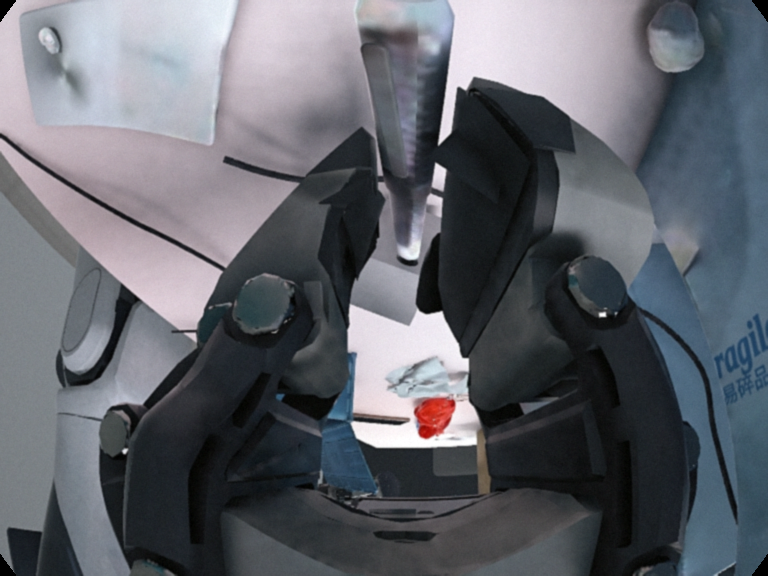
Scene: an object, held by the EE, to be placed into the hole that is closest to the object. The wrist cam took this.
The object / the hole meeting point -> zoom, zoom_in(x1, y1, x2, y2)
zoom_in(370, 190, 480, 300)
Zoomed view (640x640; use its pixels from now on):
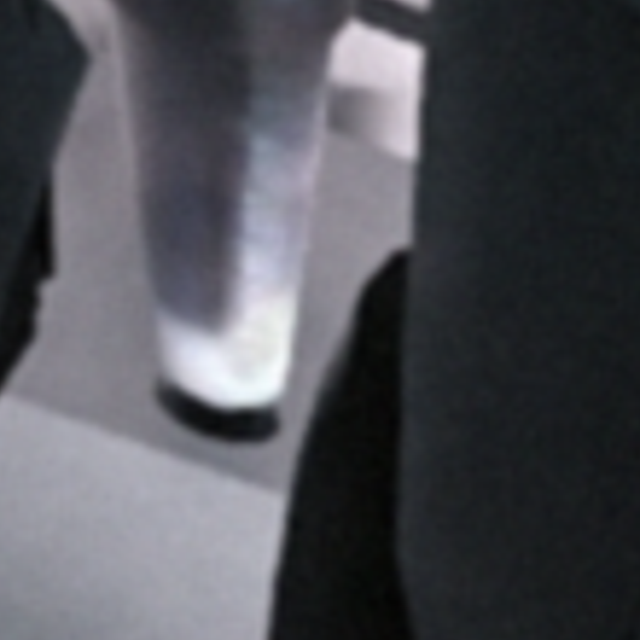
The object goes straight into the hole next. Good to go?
Not yet. Tilt the object's tail end 4.1° to the right and 28.4° away from the viewer, pivoting on its leading end. Then push it straight in.
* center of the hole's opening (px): (216, 407)
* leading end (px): (221, 392)
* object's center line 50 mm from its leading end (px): (218, 216)
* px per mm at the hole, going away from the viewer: 8.6
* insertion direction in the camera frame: [-0.14, 0.54, 0.83]
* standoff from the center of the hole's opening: 2.2 mm
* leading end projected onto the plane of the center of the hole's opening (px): (216, 407)
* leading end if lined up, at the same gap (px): (222, 391)
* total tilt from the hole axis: 28.7°
